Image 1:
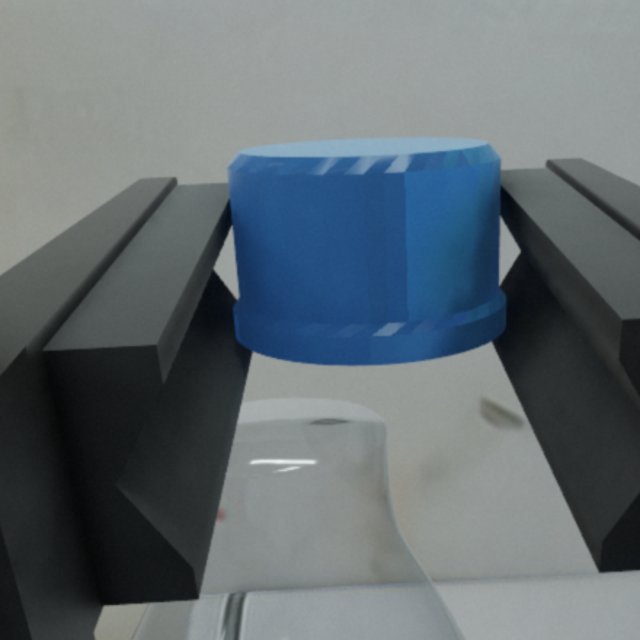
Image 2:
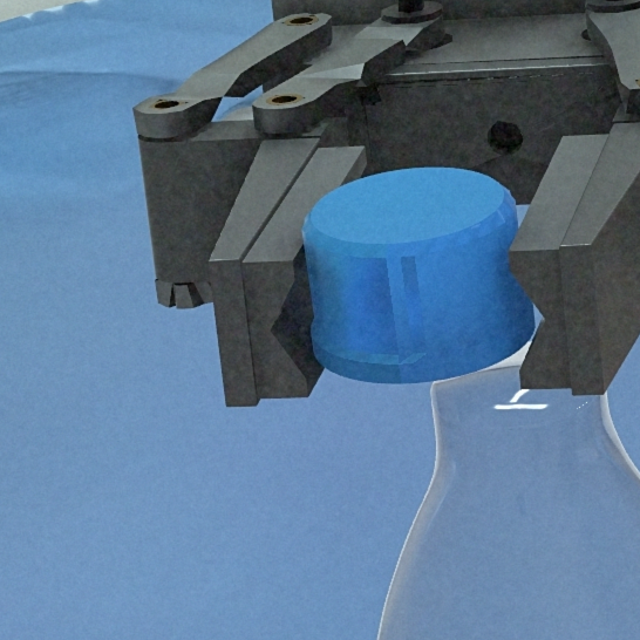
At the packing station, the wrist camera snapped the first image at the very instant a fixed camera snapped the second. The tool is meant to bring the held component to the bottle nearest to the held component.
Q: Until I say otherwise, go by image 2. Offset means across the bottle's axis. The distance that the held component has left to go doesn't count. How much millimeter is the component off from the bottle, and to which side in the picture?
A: 12.6 mm to the left

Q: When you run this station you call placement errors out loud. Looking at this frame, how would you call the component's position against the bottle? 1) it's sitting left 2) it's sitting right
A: 1

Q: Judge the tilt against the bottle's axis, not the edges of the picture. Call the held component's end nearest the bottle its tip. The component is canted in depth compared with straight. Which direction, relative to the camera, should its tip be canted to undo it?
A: Away from the camera

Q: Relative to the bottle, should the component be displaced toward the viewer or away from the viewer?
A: Away from the viewer
